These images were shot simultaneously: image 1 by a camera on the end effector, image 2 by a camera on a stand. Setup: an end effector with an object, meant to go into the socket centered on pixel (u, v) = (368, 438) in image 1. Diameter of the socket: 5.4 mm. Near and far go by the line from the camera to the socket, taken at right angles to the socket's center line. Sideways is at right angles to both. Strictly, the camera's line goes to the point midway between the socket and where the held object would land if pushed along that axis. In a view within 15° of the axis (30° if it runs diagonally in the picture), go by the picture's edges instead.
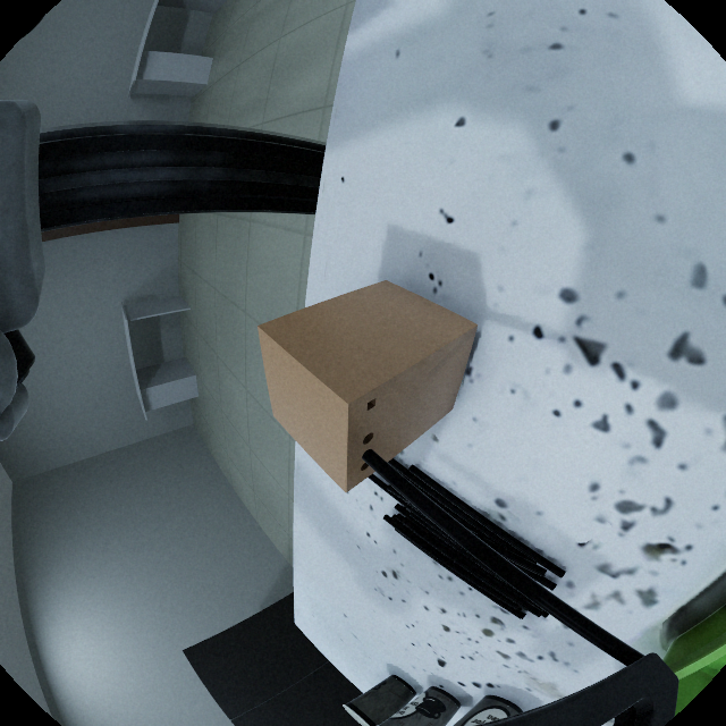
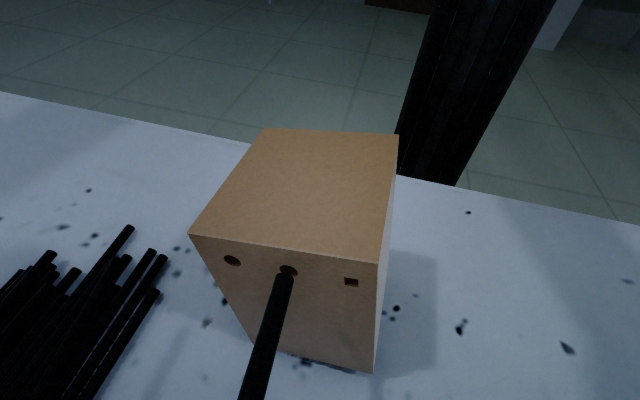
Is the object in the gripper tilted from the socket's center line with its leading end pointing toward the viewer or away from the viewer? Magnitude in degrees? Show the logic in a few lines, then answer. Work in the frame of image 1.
If it were straight, the object would be seen about 66° from end-on
It's seen about 58° from end-on
Its tail end leans 66 - 58 = 8° toward the viewer, so its leading end points away from the viewer
=> away, 8 degrees
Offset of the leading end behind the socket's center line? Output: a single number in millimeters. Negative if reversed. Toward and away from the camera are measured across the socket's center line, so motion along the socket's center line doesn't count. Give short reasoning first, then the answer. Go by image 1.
Image 1: leading end at (367, 454), socket at (368, 438)
Image 2: leading end at (284, 278), socket at (288, 271)
Let g be the gap along the axis, d the offset away from image 1's camera, and s the offset downward in image 1
s ≈ 4.5 mm
In image 1 it looks 3.4 mm out along the axis: 0.9 g + 0.43 d - 0.01 s = 3.4
In image 2 it looks -0.2 mm across the axis (right is positive): -0.63 d - 0.78 s = -0.2
Solving: g = 6.3 mm, d = -5.3 mm
=> -5.3
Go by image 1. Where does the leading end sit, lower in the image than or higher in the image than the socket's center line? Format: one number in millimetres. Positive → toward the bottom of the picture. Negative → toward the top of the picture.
+4.5
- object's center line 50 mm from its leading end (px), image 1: (481, 551)
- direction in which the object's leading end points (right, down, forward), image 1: [-0.62, -0.40, 0.68]
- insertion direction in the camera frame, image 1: [-0.68, -0.48, 0.56]
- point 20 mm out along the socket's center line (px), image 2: (260, 341)
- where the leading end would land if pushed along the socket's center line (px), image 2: (292, 258)
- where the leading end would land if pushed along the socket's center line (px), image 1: (355, 443)
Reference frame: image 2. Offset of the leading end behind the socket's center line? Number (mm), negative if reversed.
-6.9
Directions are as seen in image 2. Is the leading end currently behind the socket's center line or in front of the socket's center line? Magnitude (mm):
in front, 6.9 mm
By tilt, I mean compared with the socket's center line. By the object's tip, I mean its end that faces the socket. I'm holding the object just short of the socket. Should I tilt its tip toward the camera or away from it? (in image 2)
Toward the camera.
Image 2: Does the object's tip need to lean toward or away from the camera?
It needs to lean toward the camera.
